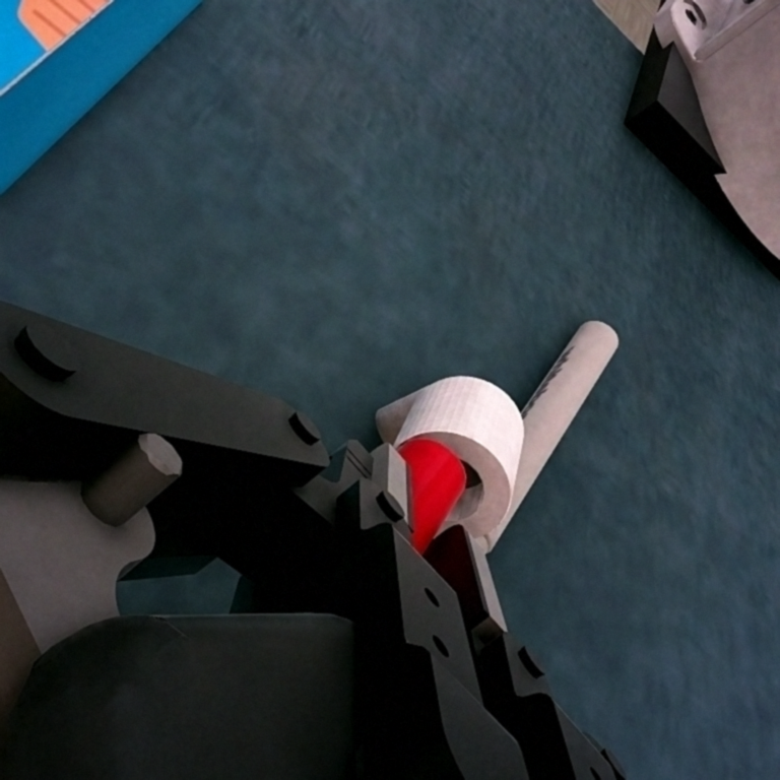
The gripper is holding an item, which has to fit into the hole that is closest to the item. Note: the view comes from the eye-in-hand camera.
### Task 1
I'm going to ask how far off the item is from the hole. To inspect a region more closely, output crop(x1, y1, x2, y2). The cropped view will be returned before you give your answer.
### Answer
crop(320, 320, 540, 540)
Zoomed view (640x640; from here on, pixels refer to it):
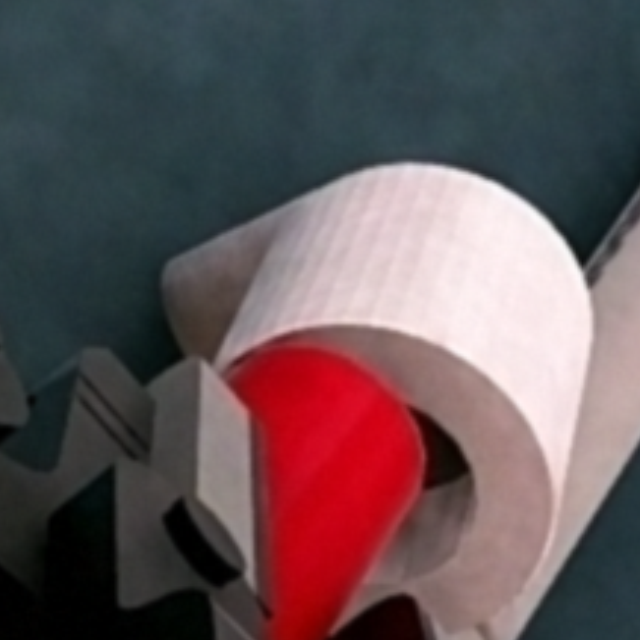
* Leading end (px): [327, 429]
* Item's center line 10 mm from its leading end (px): [273, 504]
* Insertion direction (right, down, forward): [0.25, -0.43, 0.87]
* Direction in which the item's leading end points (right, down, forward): [0.45, -0.50, 0.74]
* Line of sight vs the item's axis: 45 degrees
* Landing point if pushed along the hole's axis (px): [334, 410]
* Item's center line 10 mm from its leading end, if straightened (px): [301, 497]
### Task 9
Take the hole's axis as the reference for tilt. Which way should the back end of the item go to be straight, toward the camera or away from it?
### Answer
Toward the camera, by 10°.
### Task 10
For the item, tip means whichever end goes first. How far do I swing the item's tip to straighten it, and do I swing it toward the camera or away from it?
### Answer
10°, away from the camera
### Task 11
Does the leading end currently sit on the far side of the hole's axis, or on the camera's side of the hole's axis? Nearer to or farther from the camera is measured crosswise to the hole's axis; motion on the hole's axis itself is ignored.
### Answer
Camera's side
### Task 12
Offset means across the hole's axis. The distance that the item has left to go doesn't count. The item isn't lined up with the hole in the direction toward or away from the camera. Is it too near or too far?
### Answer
Too near
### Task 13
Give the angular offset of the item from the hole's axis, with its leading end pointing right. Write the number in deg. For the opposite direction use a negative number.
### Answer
+10
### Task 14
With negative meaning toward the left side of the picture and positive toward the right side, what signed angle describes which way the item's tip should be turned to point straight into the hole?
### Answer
-10°
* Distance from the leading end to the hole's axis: 7.6 mm
